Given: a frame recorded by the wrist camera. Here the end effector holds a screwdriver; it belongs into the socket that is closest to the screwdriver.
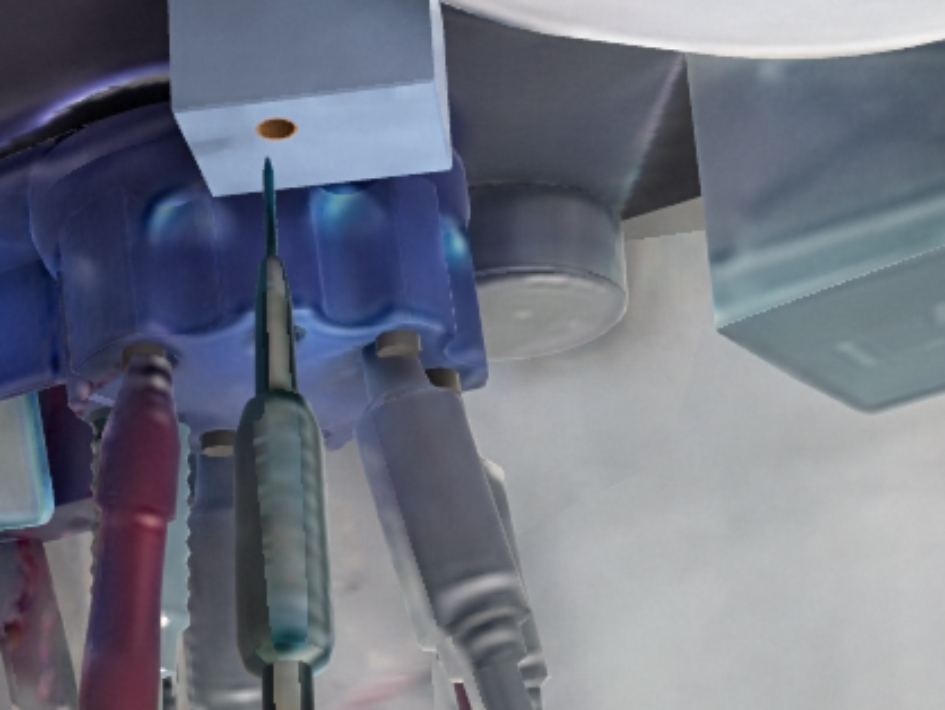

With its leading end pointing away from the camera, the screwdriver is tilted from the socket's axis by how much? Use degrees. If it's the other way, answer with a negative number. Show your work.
If it were straight, the screwdriver would be seen about 63° from end-on
It's seen about 49° from end-on
Its rear end leans 63 - 49 = 14° towards the camera, so its leading end points away from the camera
Answer: 14
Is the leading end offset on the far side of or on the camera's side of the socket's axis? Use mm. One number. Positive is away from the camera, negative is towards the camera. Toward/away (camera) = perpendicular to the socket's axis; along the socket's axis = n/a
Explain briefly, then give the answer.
Leading end at (267, 158), socket at (276, 129)
Gap along the axis ≈ 4.8 mm
Pushed straight in, it lands at (266, 126)
Its miss has a component of 2.7 px towards the camera
Scale that way ≈ 3.38 px/mm
Offset = 2.7 / 3.38 = 0.8 mm
Answer: -0.8
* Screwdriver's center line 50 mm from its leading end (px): (281, 460)
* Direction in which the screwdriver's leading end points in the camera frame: [-0.04, -0.88, 0.48]
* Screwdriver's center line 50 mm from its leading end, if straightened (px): (281, 500)
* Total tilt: 15°
